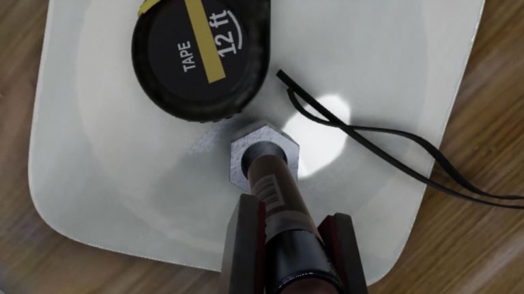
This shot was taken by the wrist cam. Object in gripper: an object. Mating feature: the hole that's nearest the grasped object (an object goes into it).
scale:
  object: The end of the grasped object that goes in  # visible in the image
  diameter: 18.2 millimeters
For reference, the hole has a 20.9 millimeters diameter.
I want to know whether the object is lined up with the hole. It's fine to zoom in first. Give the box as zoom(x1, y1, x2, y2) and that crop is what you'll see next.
zoom(200, 110, 360, 270)
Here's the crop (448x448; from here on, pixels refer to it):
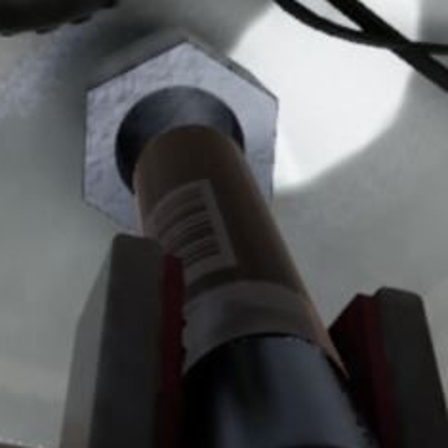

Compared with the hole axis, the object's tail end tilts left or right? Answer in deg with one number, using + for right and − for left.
3

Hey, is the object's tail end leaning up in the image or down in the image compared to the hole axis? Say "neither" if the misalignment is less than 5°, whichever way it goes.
down

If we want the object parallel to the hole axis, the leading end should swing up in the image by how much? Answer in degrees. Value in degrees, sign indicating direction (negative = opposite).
-10

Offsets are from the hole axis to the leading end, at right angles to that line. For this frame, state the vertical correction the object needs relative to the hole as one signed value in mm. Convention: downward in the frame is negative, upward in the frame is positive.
+3.5 mm

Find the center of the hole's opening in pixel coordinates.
(180, 150)

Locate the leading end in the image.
(190, 174)

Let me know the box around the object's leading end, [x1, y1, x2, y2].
[133, 121, 246, 225]

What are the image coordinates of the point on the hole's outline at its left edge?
(114, 151)

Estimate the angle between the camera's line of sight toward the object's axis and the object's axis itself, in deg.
24

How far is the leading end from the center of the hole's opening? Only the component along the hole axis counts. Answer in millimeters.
Unclear from nearly end-on: about 0 to 7 mm. A look from the side would settle it.

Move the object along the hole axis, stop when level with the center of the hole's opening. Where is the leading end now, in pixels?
(189, 171)

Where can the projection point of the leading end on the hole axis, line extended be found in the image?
(180, 152)

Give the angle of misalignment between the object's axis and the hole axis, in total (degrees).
10
